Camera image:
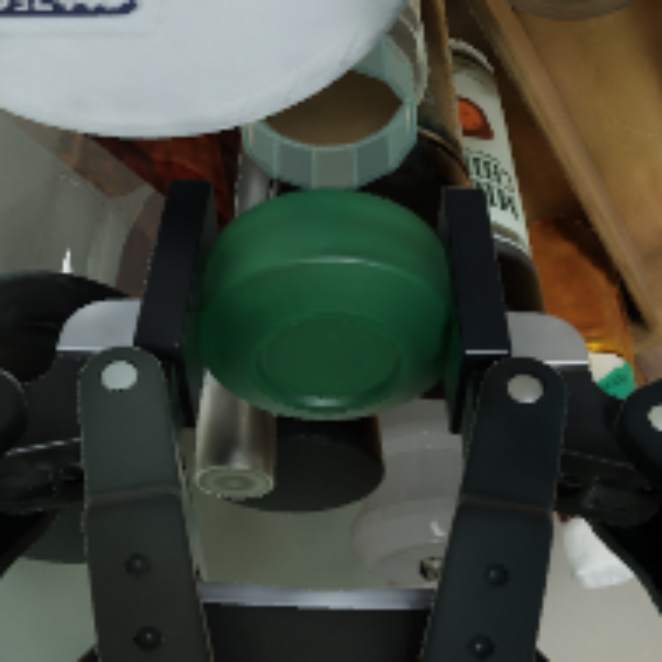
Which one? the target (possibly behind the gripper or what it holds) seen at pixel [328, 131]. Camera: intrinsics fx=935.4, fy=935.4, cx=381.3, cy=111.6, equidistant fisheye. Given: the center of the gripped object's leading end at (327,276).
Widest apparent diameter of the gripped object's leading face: 241 px
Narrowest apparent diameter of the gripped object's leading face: 163 px
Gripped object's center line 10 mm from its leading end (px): (327,323)
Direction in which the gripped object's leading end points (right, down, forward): [-0.05, -0.61, 0.79]
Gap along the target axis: 35.0 mm
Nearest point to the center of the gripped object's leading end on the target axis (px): (330,277)
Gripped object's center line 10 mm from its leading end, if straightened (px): (328,326)
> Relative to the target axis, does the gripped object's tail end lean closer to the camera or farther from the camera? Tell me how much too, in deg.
5° closer
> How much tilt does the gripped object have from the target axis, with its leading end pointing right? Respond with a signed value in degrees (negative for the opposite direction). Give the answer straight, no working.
0
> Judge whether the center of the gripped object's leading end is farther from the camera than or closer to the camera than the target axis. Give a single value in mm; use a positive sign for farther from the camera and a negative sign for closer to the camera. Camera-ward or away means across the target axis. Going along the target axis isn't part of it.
-0.2
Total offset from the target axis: 0.6 mm
